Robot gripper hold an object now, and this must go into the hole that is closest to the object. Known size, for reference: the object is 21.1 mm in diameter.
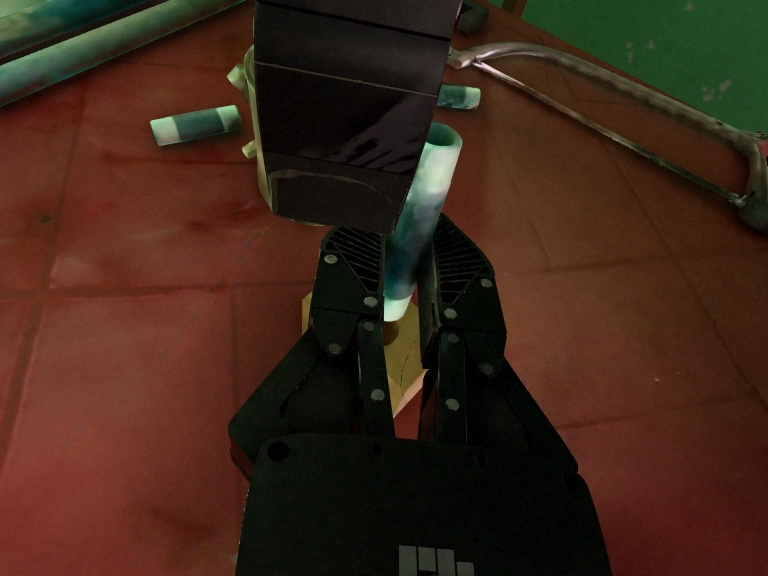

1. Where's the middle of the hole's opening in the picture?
(378, 328)

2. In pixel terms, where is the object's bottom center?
(385, 306)

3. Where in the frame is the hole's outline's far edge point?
(383, 311)

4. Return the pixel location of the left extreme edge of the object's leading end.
(366, 300)

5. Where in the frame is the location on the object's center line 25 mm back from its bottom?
(396, 270)

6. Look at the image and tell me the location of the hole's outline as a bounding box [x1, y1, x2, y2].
[358, 310, 398, 346]

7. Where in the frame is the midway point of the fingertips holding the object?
(401, 227)

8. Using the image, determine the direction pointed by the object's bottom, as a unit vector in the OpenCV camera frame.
[-0.18, 0.68, 0.71]

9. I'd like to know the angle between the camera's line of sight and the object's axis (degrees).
42°

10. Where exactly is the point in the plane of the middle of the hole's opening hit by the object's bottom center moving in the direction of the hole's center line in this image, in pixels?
(376, 337)

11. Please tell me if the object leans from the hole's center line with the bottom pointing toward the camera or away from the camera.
Toward

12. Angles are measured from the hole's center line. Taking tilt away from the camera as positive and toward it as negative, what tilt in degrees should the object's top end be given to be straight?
-10°

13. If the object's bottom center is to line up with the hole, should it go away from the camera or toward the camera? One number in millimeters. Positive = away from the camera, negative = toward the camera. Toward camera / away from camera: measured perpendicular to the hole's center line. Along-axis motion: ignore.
6.4

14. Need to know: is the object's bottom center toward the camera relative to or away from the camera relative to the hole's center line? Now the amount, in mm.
Toward, 6.4 mm

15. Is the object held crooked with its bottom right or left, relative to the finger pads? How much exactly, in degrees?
0°

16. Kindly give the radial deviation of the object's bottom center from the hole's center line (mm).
6.4 mm

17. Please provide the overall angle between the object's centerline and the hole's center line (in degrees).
10°
